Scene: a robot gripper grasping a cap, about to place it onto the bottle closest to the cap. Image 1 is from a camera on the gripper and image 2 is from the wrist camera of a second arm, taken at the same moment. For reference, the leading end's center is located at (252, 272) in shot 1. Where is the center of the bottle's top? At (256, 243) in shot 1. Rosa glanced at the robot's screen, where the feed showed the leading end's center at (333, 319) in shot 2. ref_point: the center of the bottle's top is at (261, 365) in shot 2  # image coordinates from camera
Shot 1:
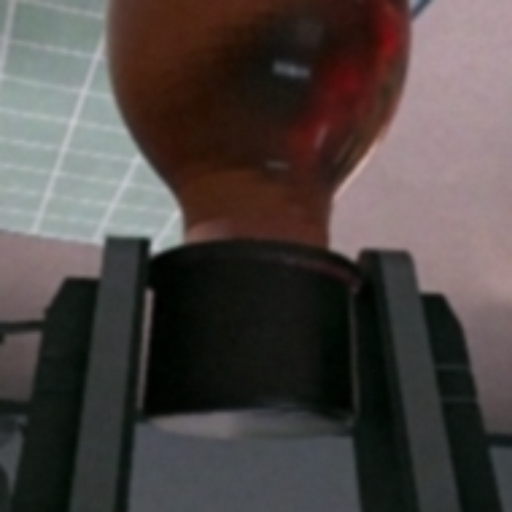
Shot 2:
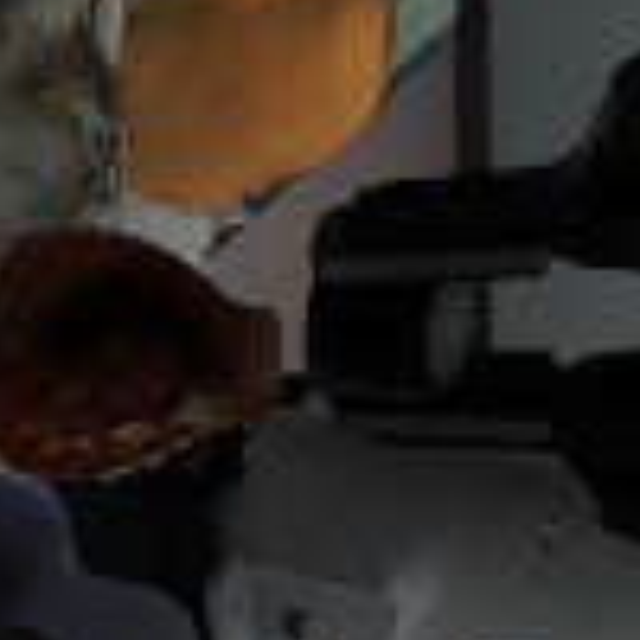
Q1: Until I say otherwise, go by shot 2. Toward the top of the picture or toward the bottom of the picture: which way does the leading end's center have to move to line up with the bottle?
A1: down

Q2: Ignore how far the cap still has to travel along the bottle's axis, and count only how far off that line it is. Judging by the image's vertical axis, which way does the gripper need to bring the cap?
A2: Down

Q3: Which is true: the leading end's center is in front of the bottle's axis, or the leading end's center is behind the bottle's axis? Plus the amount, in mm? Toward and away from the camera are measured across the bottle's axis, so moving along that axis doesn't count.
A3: behind, 10.3 mm

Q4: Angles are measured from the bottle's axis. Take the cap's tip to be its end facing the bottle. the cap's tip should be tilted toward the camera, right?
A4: yes

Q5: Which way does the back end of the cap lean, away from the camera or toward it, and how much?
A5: Toward the camera, 2 degrees.

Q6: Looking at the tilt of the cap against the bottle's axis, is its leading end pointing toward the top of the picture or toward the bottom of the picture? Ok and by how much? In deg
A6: up, 1°

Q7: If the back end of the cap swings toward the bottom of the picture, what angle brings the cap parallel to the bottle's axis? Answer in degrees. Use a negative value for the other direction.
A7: -1
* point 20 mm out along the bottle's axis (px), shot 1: (254, 367)
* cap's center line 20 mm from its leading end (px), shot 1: (249, 419)
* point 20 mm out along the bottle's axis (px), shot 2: (368, 372)
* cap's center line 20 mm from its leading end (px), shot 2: (445, 324)
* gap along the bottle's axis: 9.7 mm
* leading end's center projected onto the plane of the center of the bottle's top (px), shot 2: (283, 317)
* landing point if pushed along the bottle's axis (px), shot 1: (253, 211)

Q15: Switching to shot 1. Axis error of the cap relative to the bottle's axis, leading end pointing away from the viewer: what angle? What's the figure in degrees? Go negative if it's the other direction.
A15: -2

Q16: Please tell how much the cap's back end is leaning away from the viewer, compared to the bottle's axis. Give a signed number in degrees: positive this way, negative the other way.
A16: 2
